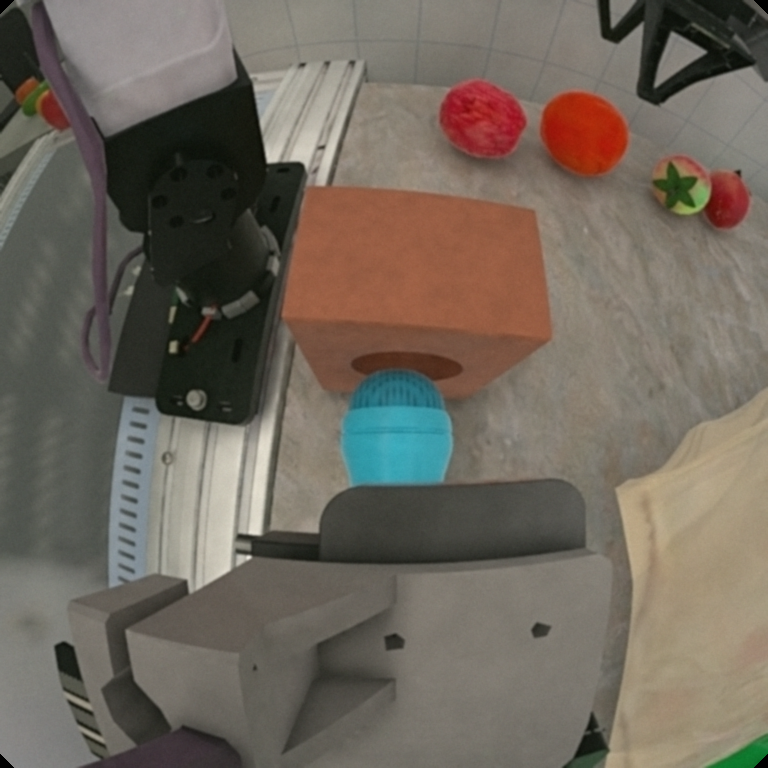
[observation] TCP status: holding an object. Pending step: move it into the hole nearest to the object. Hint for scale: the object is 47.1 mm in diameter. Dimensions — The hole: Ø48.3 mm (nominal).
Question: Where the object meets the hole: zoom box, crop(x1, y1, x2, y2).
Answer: crop(250, 300, 490, 540)
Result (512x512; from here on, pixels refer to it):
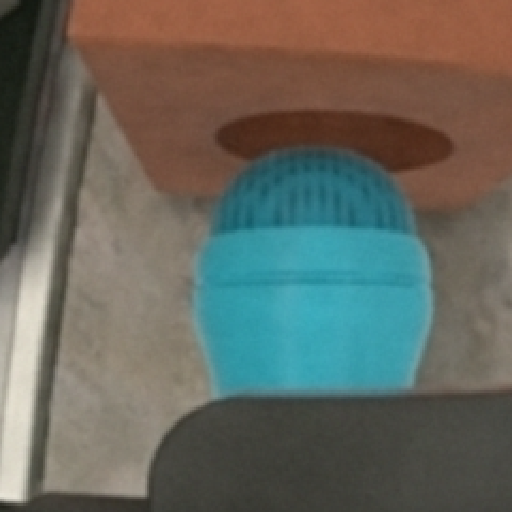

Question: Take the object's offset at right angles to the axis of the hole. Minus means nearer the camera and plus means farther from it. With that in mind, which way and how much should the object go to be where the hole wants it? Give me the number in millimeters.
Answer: -4.2 mm

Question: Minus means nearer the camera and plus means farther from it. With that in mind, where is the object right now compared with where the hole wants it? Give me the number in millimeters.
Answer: +4.2 mm

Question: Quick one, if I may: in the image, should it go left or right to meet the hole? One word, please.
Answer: right

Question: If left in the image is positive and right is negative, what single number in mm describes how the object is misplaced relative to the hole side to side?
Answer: +4.4 mm

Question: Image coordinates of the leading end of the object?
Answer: [312, 152]

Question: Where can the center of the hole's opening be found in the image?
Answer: [334, 146]

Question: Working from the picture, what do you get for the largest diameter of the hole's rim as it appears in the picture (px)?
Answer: 241

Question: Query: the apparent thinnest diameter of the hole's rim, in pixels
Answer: 63

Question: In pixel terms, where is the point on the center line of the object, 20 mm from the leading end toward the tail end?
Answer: [312, 249]

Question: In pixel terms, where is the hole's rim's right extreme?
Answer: [453, 152]

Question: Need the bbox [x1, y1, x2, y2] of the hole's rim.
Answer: [214, 109, 455, 174]

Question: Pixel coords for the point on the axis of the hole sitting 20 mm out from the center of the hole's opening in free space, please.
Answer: [329, 245]

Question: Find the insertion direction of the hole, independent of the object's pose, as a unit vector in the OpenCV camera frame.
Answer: [0.06, -0.97, 0.22]

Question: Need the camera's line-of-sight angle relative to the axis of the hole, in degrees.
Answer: 75

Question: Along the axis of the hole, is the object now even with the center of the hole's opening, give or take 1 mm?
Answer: yes

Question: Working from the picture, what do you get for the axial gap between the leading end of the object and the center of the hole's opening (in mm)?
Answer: 0.3

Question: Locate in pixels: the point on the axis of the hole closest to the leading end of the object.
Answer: [334, 148]

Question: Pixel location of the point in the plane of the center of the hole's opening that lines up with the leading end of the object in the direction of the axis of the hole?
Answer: [312, 150]
